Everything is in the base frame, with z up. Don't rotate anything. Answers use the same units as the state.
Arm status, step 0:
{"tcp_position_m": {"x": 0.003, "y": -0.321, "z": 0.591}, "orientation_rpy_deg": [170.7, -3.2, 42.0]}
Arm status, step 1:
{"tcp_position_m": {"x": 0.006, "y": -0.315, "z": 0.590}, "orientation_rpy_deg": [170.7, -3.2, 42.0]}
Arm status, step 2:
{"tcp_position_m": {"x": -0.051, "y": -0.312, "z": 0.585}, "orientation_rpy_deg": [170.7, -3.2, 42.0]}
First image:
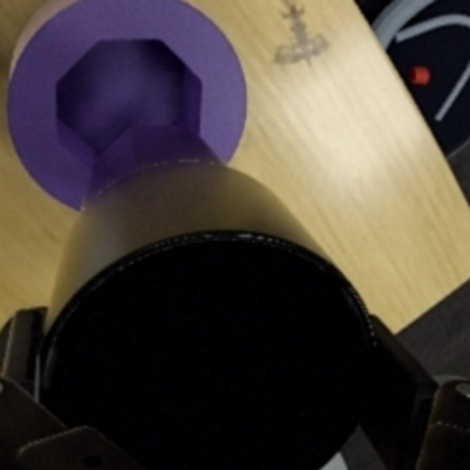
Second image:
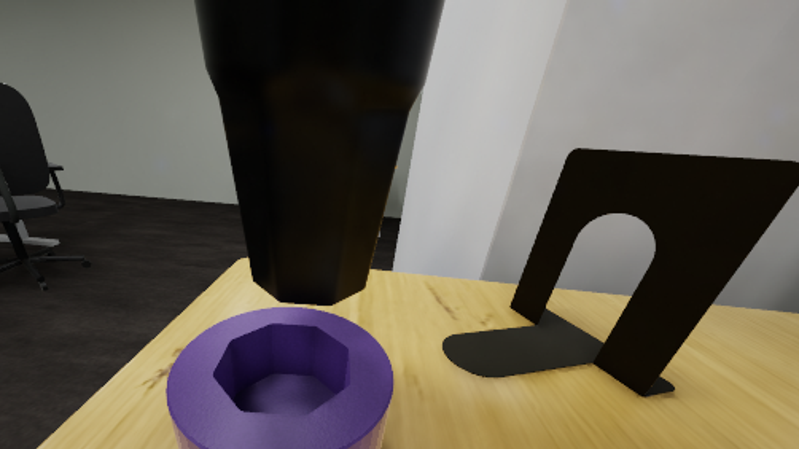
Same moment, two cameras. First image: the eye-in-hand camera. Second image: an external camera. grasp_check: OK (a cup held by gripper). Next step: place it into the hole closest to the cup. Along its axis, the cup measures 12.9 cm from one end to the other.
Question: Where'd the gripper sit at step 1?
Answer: {"x": 0.006, "y": -0.315, "z": 0.590}
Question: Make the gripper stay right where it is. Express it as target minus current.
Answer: {"x": 0.000, "y": 0.000, "z": 0.000}
